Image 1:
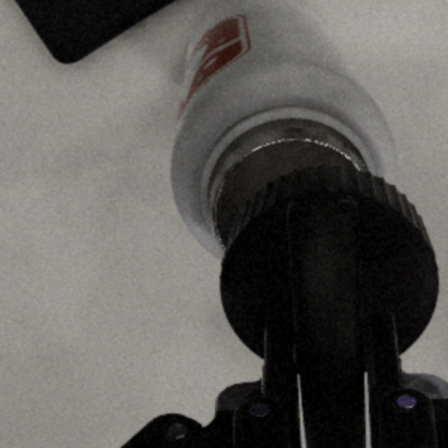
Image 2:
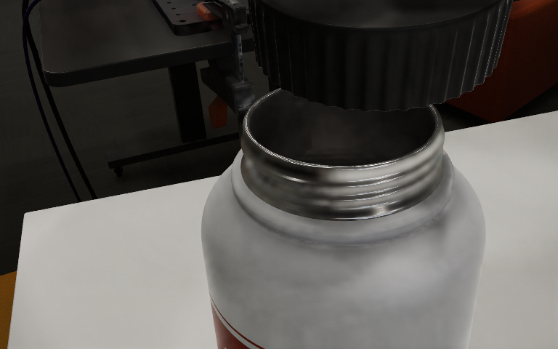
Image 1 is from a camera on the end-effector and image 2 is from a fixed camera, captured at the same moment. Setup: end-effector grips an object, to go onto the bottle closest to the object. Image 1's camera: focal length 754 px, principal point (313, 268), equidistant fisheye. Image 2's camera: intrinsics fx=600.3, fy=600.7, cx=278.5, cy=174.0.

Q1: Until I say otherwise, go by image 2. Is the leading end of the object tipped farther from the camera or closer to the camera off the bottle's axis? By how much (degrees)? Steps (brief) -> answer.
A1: Leading end at (374, 46)
10 mm back along its center line: (375, 13)
If it were straight, that would be at (375, 11)
The difference has a component of 1.4 px closer to the camera
At about 1.15 px/mm, that's 1.4 / 1.15 = 1.2 mm
Its back end leans asin(1.2 / 10) = 7° that way, so its leading end points farther from the camera
Answer: 7° farther

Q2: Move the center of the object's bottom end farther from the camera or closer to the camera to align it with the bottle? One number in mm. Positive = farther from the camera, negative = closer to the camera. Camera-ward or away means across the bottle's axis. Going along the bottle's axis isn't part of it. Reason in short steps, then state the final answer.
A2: Image 2: leading end at (374, 46), bottle at (340, 116)
Image 1: leading end at (328, 257), bottle at (293, 214)
Let g be the gap along the axis, d the offset away from image 2's camera, and s the offset to the right in image 2
s ≈ 9.0 mm
In image 2 it looks 19.8 mm out along the axis: 0.89 g + 0.46 d - 0.01 s = 19.8
In image 1 it looks 8.4 mm across the axis (right is positive): 1.0 d - 0.06 s = 8.4
Solving: g = 17.7 mm, d = 8.9 mm
Answer: -8.9

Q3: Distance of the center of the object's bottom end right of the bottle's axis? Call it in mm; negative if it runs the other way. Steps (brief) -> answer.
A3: Leading end at (374, 46), bottle at (340, 116)
Gap along the axis ≈ 17.8 mm
Pushed straight on, it lands at (371, 102)
Its miss has a component of 30.6 px right
Scale that way ≈ 3.4 px/mm
Offset = 30.6 / 3.4 = 9.0 mm
Answer: 9.0
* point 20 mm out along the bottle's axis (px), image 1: (299, 241)
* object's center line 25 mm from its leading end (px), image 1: (329, 297)
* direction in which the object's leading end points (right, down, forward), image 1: [0.00, -0.51, 0.86]
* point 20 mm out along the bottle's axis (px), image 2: (341, 50)
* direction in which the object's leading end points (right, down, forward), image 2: [0.06, 0.77, 0.64]
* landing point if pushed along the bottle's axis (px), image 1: (321, 233)
